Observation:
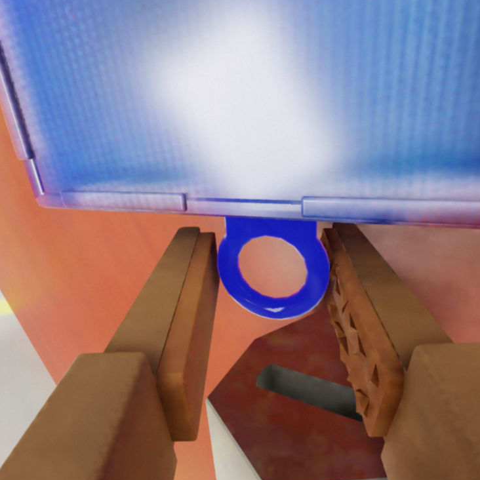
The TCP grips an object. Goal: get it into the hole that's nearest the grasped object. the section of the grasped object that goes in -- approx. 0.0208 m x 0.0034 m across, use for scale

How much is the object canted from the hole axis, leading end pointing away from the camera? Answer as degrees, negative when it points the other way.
3

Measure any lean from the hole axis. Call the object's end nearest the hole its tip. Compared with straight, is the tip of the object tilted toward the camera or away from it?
The tip is tilted 3° away from the camera.

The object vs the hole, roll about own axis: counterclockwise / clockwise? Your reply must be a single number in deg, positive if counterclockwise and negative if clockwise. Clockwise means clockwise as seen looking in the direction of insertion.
9

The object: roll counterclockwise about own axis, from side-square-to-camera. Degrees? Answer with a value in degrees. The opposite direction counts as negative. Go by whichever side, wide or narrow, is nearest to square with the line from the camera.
-16

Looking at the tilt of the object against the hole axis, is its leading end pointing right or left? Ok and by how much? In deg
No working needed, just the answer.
left, 1 degree

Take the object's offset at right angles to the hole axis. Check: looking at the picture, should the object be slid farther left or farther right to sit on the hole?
Farther right

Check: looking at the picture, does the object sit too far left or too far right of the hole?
Too far left

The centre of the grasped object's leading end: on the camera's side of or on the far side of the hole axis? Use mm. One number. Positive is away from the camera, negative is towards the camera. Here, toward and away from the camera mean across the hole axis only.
-4.7

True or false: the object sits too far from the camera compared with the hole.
False

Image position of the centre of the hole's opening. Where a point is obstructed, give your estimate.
(310, 389)

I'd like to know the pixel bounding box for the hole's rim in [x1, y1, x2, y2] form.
[256, 364, 371, 421]

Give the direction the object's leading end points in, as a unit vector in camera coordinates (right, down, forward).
[0.05, 0.92, 0.38]

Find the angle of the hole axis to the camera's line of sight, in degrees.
47 degrees

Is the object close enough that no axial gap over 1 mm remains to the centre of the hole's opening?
no

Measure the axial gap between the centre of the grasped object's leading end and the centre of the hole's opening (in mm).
21.9 mm

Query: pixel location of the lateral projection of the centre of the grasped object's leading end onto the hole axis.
(310, 304)
